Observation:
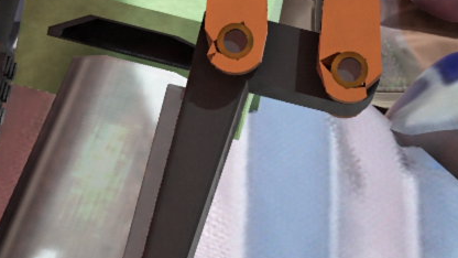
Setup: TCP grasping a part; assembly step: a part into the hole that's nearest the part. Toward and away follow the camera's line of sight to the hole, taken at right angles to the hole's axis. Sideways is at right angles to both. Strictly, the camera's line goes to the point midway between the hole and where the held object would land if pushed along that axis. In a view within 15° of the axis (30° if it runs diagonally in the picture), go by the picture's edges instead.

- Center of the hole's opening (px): (138, 42)
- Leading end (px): (145, 71)
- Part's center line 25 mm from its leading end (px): (120, 135)
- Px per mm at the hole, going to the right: 4.7
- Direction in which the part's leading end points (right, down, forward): [0.21, -0.51, 0.84]
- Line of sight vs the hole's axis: 24°
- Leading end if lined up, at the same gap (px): (127, 66)
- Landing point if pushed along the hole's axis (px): (156, 46)
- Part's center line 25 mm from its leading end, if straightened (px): (124, 119)
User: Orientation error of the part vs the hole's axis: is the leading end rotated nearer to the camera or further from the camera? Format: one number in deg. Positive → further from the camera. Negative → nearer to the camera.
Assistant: -8
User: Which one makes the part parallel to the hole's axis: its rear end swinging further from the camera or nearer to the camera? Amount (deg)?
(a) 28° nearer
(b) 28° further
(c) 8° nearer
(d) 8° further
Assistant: c
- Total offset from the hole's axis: 3.9 mm
